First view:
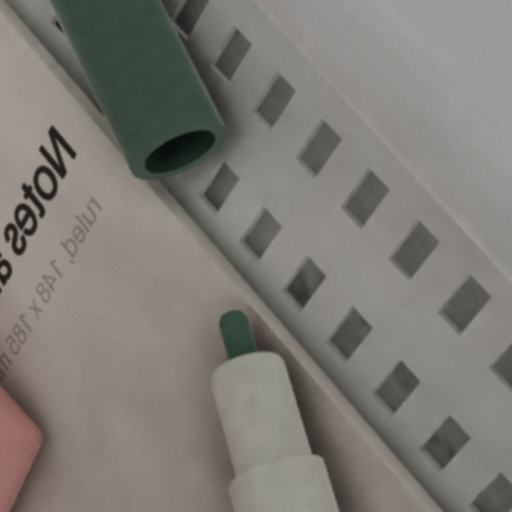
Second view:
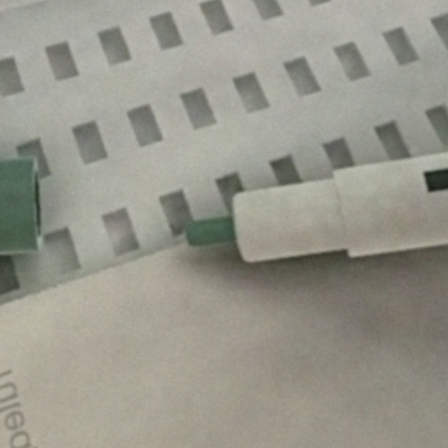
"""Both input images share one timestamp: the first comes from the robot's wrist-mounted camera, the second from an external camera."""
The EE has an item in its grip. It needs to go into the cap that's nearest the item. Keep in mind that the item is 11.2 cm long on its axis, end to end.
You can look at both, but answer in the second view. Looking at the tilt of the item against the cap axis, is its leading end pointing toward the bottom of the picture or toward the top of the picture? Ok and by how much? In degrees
4° down
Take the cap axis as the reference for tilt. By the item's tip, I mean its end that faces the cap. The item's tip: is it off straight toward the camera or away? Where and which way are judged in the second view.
Away, by 14°.
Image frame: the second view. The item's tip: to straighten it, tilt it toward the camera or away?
Toward, by 14°.
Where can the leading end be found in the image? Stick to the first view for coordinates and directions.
(230, 312)
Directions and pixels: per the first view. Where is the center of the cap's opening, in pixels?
(180, 151)
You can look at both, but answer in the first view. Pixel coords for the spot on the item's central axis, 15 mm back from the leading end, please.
(259, 415)
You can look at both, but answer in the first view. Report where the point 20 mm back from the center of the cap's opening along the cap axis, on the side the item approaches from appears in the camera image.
(244, 282)
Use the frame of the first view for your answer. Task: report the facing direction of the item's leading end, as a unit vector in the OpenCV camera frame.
[-0.30, -0.86, 0.42]
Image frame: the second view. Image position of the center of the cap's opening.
(37, 203)
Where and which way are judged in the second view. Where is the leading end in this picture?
(184, 235)
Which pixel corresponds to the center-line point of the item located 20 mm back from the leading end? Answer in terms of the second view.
(319, 215)
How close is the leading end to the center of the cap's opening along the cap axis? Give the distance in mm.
22 mm
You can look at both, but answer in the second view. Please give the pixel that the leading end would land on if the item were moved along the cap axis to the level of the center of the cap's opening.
(39, 246)
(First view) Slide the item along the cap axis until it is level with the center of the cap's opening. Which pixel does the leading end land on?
(163, 175)
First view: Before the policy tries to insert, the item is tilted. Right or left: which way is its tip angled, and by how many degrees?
Right, 9 degrees
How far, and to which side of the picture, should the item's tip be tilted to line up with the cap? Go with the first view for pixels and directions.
9° to the left
